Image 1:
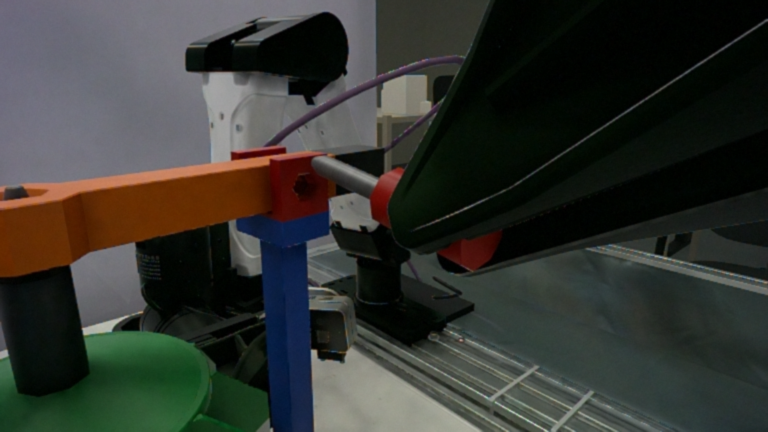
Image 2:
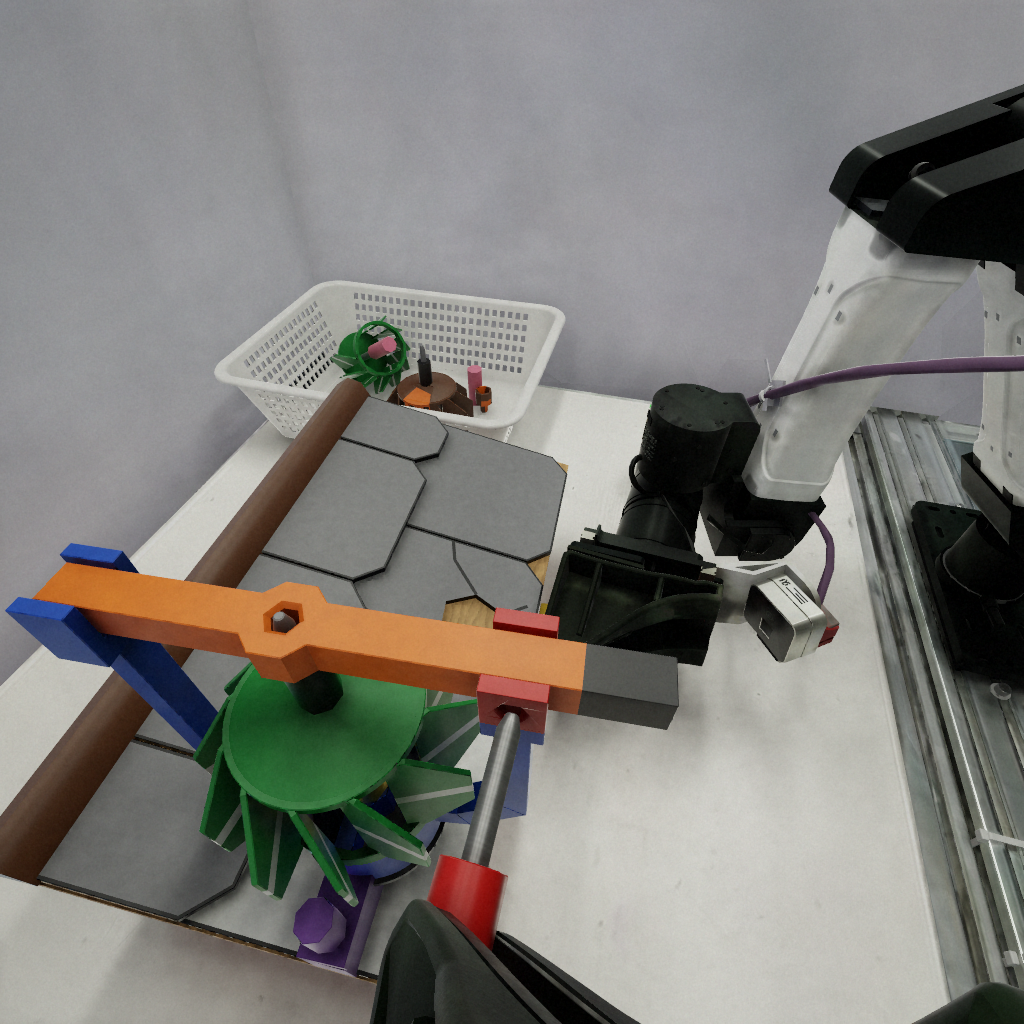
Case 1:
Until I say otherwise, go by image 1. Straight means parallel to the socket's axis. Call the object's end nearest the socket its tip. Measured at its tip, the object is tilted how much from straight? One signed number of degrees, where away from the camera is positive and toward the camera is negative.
+2°
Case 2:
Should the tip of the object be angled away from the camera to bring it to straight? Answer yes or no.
no
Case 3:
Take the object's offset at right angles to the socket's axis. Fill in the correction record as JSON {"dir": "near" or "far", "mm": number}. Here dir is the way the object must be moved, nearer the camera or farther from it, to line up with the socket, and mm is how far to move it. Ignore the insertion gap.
{"dir": "far", "mm": 1}
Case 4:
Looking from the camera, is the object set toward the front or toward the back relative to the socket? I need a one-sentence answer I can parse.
It is set toward the front.
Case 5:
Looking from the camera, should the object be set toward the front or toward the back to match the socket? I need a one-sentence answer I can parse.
It should be set toward the back.
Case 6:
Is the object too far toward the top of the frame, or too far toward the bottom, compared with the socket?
Too far toward the top
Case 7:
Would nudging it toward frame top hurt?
Yes
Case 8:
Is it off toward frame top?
Yes
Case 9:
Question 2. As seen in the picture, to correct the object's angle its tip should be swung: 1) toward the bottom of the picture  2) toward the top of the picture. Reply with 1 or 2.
1
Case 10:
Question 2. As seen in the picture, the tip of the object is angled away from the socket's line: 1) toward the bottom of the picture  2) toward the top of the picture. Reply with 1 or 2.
2
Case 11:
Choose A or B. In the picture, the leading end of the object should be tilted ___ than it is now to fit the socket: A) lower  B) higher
A
